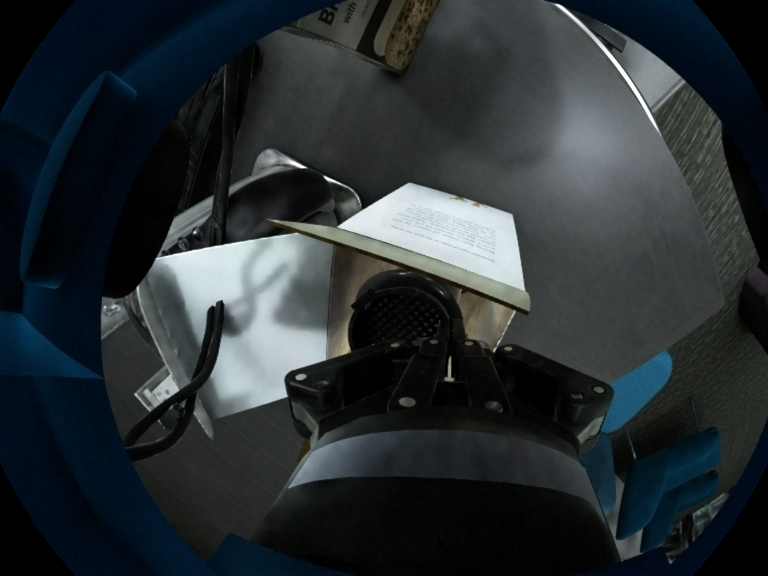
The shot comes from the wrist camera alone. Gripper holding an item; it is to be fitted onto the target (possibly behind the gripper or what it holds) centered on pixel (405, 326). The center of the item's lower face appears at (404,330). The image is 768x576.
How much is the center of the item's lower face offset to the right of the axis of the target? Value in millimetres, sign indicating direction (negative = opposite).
0.5
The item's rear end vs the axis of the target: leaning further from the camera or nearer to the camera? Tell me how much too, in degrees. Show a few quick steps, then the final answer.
If it were straight, the item would be seen about 42° from end-on
It's seen about 30° from end-on
Its rear end leans 42 - 30 = 12° nearer to the camera, so its leading end points further from the camera
Answer: 12° nearer
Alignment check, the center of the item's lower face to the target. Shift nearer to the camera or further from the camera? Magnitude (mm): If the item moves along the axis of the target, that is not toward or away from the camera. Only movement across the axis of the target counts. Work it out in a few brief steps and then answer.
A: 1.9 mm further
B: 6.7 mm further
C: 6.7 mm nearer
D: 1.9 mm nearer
Leading end at (404,330), target at (405,326)
Gap along the axis ≈ 11.9 mm
Pushed straight on, it lands at (409,320)
Its miss has a component of 7.2 px nearer to the camera
Scale that way ≈ 1.07 px/mm
Offset = 7.2 / 1.07 = 6.7 mm
Answer: B
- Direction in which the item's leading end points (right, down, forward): [0.35, -0.27, 0.90]
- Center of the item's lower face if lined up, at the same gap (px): (400,336)
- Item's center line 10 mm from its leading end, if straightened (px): (400,339)
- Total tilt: 14°
